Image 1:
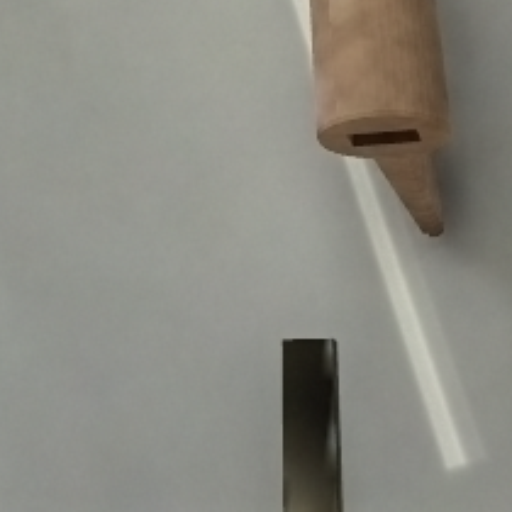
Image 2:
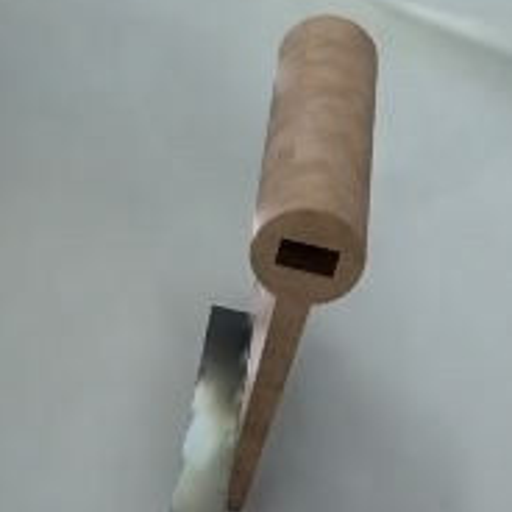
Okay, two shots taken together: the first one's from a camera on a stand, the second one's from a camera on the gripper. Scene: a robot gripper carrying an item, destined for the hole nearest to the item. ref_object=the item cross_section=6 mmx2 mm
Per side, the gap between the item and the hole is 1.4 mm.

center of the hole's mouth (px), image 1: (384, 138)
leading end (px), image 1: (309, 340)
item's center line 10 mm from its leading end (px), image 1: (311, 442)
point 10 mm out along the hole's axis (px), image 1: (391, 220)
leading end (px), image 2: (232, 315)
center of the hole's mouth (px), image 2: (307, 258)
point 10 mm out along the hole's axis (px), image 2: (303, 298)
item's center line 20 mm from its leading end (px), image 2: (216, 404)
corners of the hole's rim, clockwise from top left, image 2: (281, 237), (340, 252), (332, 278), (273, 264)
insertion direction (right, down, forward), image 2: [0.07, -0.55, 0.83]
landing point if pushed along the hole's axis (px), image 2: (247, 218)
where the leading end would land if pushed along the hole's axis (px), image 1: (300, 133)
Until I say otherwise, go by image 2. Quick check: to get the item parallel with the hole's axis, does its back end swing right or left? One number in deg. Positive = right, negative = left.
1
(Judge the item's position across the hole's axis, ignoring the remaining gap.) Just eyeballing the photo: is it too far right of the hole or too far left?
It's too far left.
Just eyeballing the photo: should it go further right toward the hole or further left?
It should go further right.
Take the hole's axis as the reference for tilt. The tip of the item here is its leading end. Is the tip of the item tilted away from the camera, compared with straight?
Yes
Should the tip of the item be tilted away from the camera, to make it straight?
No
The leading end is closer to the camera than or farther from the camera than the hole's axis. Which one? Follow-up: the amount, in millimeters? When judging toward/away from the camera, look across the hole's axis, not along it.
5.3 mm closer
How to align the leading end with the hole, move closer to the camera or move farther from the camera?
farther
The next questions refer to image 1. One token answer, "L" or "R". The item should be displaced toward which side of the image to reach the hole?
R
